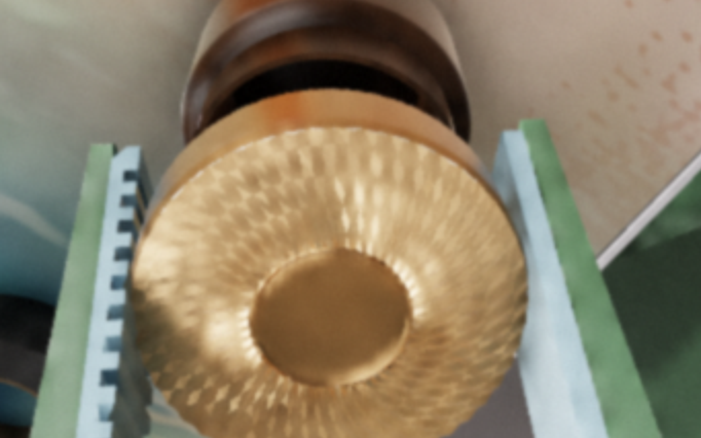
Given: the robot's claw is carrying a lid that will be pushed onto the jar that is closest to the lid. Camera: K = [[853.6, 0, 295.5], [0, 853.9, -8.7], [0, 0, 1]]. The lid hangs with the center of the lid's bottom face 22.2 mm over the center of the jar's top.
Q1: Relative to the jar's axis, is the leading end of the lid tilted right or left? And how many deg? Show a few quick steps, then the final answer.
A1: Leading end at (325, 260)
10 mm back along its center line: (329, 302)
If it were straight, that would be at (325, 309)
The difference has a component of 4.3 px right
At about 7.29 px/mm, that's 4.3 / 7.29 = 0.6 mm
Its back end leans asin(0.6 / 10) = 3° that way, so its leading end points left
=> 3 degrees left

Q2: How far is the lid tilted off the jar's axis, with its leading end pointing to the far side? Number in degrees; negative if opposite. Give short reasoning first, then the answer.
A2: Leading end at (325, 260)
10 mm back along its center line: (329, 302)
If it were straight, that would be at (325, 309)
The difference has a component of 7.0 px to the near side
At about 5.67 px/mm, that's 7.0 / 5.67 = 1.2 mm
Its back end leans asin(1.2 / 10) = 7° that way, so its leading end points to the far side
=> 7

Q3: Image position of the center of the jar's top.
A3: (324, 172)

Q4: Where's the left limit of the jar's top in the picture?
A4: (189, 170)

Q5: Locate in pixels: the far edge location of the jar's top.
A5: (323, 280)

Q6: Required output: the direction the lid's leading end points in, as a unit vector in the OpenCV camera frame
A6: [-0.02, -0.27, 0.96]

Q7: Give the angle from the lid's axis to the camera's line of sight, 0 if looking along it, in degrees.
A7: 33

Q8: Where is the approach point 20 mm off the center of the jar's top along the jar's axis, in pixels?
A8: (323, 250)
